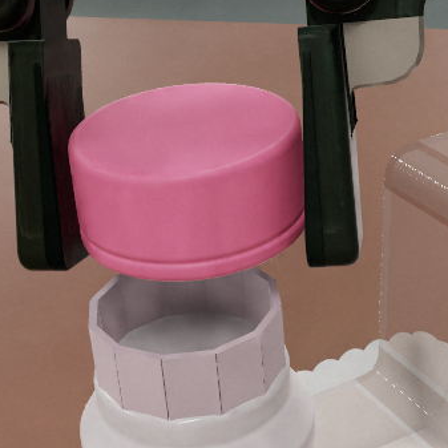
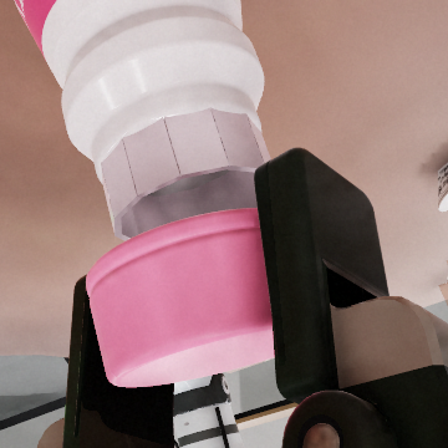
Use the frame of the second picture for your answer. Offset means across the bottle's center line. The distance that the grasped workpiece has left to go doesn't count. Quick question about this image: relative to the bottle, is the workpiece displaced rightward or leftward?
It's displaced leftward.

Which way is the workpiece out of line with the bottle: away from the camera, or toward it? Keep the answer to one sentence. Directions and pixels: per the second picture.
It is out of line toward the camera.
